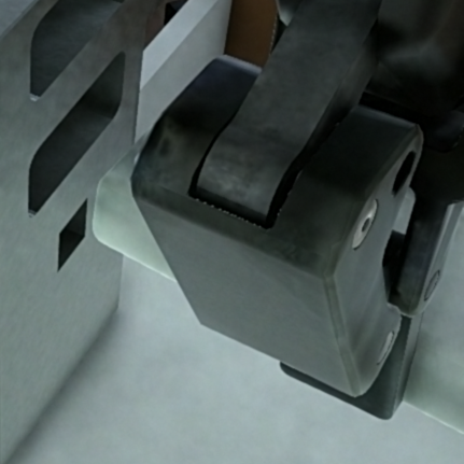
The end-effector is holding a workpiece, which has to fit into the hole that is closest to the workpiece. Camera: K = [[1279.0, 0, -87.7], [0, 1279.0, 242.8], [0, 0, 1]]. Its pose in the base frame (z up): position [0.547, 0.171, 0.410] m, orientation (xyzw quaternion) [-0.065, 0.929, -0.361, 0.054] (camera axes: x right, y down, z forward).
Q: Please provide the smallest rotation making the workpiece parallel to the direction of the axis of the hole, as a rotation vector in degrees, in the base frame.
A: [1, 2, 4]
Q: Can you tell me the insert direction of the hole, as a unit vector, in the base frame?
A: [0.91, -0.41, 0.00]
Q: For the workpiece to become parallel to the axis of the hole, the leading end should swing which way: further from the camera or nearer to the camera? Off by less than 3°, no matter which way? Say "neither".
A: neither
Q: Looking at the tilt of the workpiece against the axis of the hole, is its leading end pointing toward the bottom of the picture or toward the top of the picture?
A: up
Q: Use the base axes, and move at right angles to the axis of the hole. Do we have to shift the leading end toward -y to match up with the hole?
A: yes
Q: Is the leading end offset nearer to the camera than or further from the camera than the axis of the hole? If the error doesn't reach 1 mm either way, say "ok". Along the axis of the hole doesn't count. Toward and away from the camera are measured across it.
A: nearer
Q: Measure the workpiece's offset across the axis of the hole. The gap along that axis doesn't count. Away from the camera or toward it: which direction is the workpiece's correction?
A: Away from the camera.
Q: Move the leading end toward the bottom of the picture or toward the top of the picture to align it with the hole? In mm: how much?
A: 0.6 mm down
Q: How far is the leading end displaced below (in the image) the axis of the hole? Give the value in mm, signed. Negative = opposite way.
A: -0.6
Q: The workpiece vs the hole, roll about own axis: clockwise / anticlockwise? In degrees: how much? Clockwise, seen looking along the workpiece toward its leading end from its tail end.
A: 1° clockwise
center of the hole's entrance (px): (78, 132)
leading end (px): (141, 153)
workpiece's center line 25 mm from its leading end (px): (248, 206)
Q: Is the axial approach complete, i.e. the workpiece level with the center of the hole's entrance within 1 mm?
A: no
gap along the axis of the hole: 15.3 mm
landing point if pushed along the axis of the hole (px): (76, 128)
